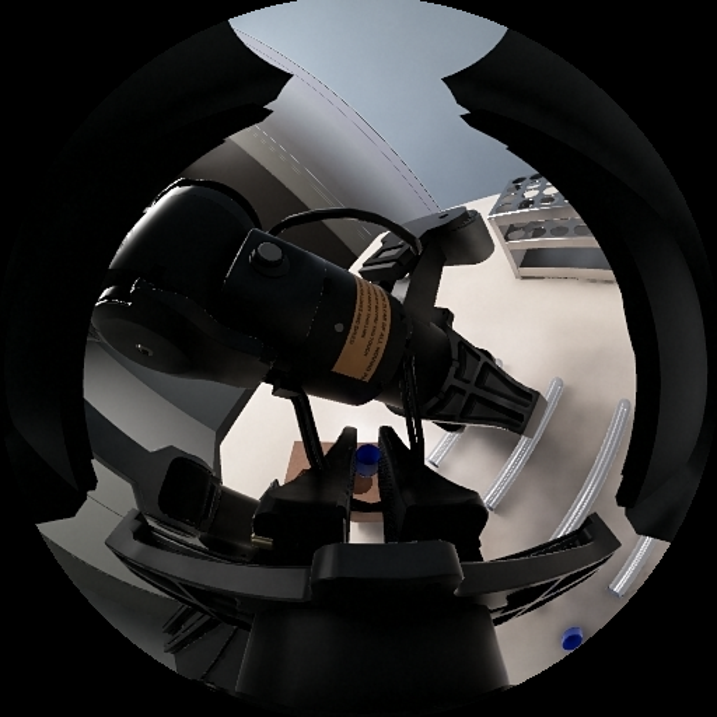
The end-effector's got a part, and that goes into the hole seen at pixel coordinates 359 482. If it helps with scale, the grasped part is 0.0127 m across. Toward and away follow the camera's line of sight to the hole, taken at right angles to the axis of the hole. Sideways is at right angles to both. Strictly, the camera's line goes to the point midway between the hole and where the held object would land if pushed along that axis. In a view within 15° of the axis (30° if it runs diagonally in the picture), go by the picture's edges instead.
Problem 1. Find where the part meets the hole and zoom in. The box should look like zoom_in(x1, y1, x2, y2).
zoom_in(290, 390, 440, 540)
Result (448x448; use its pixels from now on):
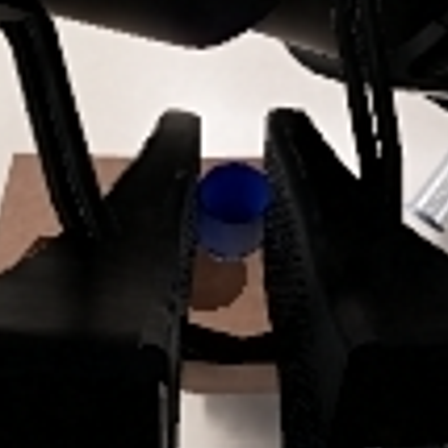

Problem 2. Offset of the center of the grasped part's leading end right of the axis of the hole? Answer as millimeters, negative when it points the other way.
7.8

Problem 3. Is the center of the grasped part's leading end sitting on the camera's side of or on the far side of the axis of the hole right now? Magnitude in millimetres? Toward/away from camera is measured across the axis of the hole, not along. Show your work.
Leading end at [230, 236], hole at [208, 275]
Gap along the axis ≈ 40.5 mm
Pushed straight in, it lands at [264, 296]
Its miss has a component of 47.0 px towards the camera
Scale that way ≈ 4.09 px/mm
Offset = 47.0 / 4.09 = 11.5 mm
Answer: Camera's side, 11.5 mm

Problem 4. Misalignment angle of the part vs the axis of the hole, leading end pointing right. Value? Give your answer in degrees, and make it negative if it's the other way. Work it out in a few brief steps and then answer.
Leading end at [230, 236]
10 mm back along its center line: [233, 210]
If it were straight, that would be at [218, 216]
The difference has a component of 15.3 px right
At about 6.12 px/mm, that's 15.3 / 6.12 = 2.5 mm
Its tail end leans asin(2.5 / 10) = 14° that way, so its leading end points left
Answer: -14

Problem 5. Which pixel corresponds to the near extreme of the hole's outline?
[228, 305]

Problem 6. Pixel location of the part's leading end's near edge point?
[246, 260]

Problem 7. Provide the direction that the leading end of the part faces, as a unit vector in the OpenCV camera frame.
[-0.02, 0.78, 0.62]

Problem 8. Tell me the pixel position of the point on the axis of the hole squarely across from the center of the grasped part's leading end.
[161, 211]
